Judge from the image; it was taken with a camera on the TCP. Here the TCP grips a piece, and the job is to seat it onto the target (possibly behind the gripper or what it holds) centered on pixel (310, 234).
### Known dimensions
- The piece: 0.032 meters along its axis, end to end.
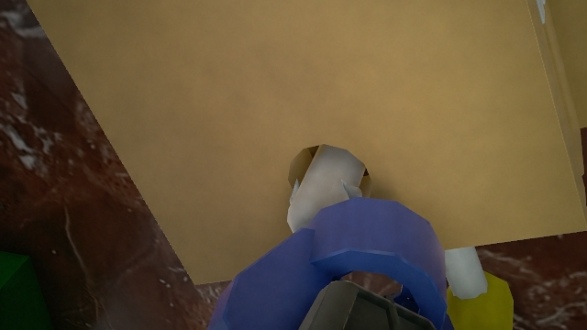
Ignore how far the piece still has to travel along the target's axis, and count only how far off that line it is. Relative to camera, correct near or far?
Far
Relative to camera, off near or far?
Near
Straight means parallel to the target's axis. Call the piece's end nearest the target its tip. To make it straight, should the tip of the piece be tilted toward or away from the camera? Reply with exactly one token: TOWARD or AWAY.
TOWARD
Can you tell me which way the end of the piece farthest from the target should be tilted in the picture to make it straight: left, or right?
Left
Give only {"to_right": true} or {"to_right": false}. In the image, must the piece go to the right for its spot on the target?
{"to_right": false}
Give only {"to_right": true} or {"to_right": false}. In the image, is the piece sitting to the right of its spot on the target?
{"to_right": true}
